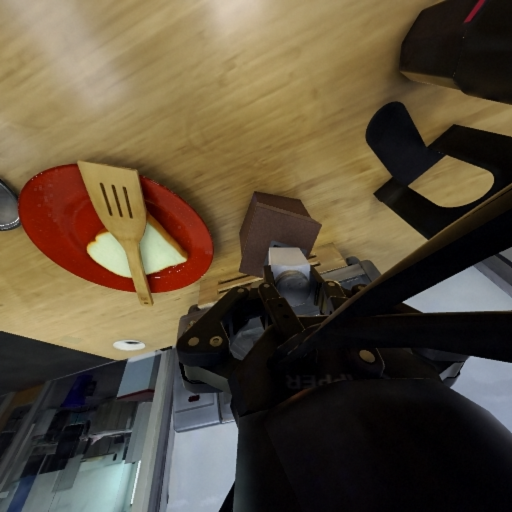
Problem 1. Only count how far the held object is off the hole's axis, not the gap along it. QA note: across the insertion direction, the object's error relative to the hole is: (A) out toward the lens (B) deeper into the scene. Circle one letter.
A
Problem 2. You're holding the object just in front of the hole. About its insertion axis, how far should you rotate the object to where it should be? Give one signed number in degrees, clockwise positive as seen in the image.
+16°
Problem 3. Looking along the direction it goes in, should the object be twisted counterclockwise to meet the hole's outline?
No.
